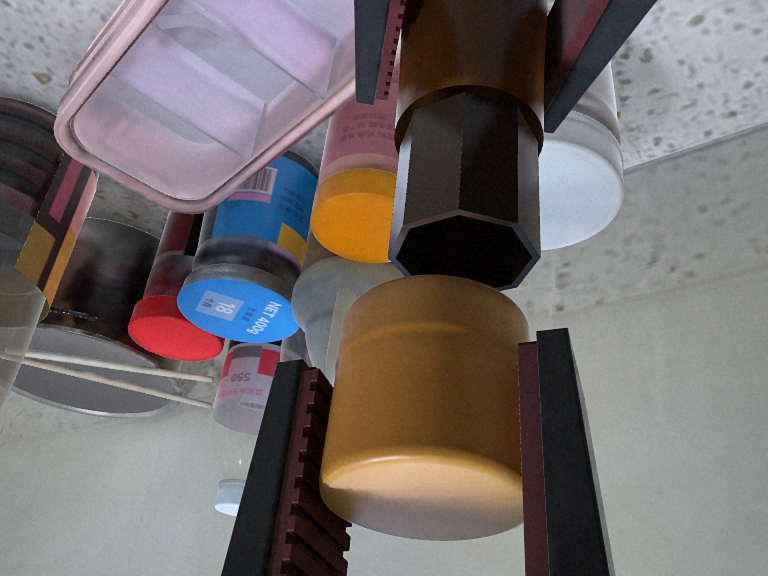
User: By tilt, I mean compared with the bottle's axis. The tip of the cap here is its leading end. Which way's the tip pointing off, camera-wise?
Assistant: Away from the camera.
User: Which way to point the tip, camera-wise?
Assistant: Toward the camera.
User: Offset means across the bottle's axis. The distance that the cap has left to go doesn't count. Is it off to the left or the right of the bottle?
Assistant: left
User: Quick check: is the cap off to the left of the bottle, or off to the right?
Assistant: It's off to the left.
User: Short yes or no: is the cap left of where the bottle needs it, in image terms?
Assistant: Yes
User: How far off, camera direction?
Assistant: 1.8 mm too far from the camera.
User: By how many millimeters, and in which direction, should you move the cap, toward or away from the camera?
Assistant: 1.8 mm toward the camera
